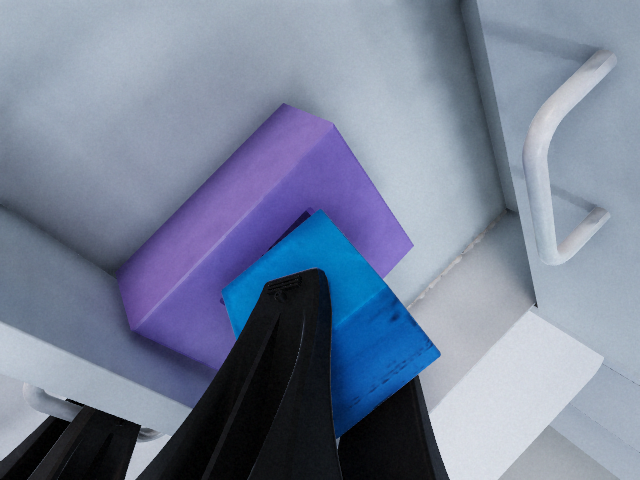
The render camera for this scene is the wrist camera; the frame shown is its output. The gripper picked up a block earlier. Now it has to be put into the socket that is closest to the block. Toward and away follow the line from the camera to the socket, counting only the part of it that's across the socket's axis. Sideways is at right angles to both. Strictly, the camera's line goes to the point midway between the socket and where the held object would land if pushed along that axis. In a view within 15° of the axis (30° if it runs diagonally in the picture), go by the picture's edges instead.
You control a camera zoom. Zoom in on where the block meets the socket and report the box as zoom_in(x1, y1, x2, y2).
zoom_in(140, 120, 440, 420)
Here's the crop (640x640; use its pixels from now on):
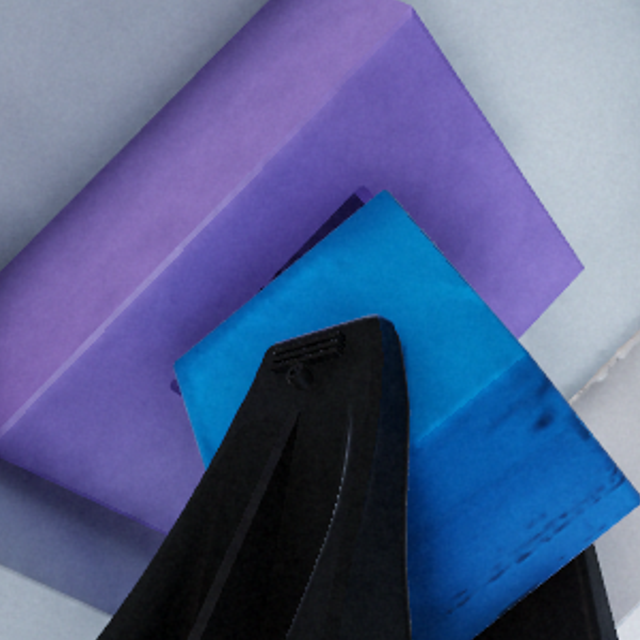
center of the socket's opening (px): [341, 349]
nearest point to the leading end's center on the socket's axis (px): [360, 369]
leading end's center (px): [350, 346]
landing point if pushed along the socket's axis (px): [331, 326]
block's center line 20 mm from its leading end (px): [391, 415]
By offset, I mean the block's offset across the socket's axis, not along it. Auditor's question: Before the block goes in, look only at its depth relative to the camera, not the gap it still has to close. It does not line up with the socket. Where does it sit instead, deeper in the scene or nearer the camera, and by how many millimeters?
Nearer the camera, 6 mm
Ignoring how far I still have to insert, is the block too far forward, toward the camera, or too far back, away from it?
It's too far forward.
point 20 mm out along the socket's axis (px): [394, 405]
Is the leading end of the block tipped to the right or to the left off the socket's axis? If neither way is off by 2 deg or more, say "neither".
right
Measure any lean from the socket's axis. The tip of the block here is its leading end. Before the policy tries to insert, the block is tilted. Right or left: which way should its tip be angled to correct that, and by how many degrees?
Left, 8.7 degrees
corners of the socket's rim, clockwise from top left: [362, 183], [482, 319], [324, 488], [166, 386]
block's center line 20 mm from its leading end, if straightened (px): [407, 405]
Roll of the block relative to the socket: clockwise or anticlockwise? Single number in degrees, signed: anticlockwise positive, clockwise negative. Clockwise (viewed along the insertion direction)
-1.7
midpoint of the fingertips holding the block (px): [440, 415]
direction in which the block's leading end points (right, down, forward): [-0.38, -0.51, 0.77]
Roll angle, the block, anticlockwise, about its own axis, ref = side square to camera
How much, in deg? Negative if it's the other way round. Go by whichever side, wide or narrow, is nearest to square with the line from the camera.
11.2
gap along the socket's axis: 7 mm
